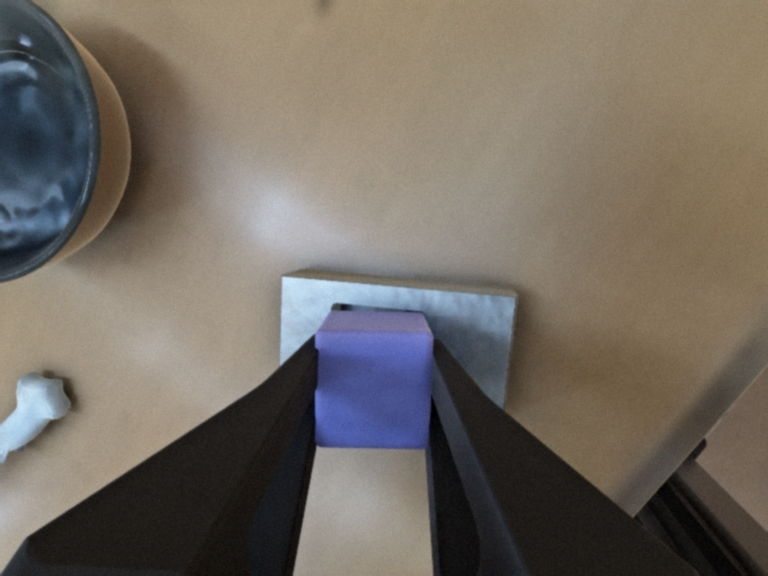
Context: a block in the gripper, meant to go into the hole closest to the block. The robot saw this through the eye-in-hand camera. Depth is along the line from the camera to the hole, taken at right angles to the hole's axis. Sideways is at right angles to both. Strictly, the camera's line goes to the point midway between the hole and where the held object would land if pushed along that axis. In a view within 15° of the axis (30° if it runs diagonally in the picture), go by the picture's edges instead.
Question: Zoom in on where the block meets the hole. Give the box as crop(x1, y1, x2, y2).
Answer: crop(320, 300, 500, 480)
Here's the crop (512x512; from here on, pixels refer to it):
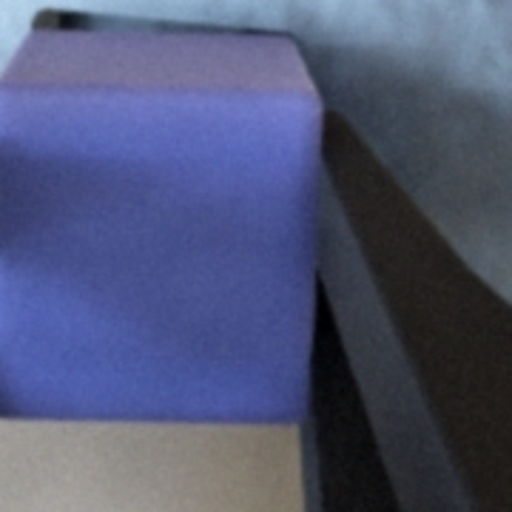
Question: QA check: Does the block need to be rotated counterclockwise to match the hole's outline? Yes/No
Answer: No
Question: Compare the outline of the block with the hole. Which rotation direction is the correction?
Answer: Clockwise
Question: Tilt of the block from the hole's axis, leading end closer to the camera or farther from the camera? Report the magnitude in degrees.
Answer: 6 degrees farther
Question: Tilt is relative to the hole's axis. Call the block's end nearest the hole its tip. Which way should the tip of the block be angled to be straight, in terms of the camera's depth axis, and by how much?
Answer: Toward the camera, 6°
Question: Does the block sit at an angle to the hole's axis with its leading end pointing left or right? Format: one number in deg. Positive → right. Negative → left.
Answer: -8
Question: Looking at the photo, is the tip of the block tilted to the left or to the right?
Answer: To the left.
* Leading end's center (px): (156, 169)
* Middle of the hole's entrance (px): (158, 162)
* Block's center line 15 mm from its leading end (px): (153, 218)
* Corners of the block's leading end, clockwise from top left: (24, 27), (295, 33), (285, 306), (22, 300)
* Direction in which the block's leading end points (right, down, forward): [0.00, -0.14, 0.99]
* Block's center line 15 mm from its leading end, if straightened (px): (126, 218)
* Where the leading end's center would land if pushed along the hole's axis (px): (162, 160)
